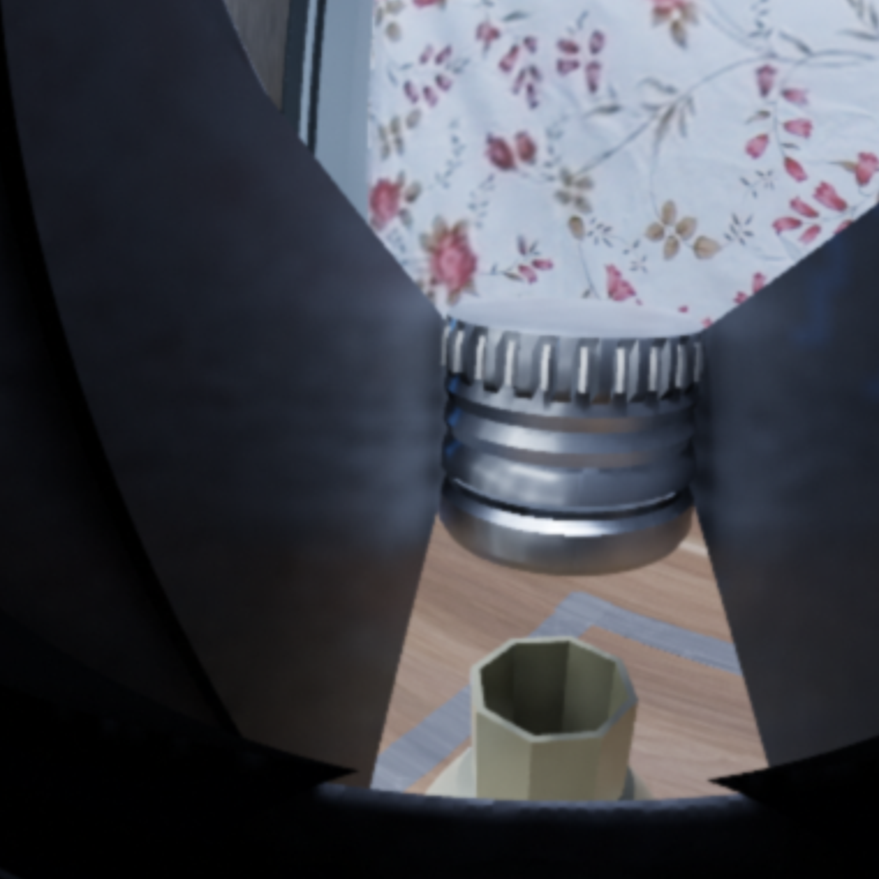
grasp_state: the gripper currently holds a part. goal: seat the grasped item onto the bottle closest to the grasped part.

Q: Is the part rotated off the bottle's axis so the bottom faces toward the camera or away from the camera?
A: toward
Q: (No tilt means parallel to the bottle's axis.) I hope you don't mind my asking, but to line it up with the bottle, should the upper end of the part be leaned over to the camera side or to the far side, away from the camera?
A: Camera side
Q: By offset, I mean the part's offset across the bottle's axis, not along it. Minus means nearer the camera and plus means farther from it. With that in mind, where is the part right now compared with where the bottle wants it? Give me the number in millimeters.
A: -7.2 mm
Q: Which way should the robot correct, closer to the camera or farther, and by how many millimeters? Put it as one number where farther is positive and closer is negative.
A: +7.2 mm
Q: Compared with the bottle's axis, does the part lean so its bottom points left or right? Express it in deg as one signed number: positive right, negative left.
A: +1.3
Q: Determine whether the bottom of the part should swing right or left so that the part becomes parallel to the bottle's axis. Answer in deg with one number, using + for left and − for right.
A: +1.3
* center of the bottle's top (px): (553, 685)
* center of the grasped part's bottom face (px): (564, 523)
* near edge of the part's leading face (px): (560, 579)
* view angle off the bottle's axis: 47.5°
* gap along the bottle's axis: 36.1 mm
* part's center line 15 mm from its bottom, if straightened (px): (572, 420)
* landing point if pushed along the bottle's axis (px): (550, 714)
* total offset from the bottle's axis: 7.2 mm
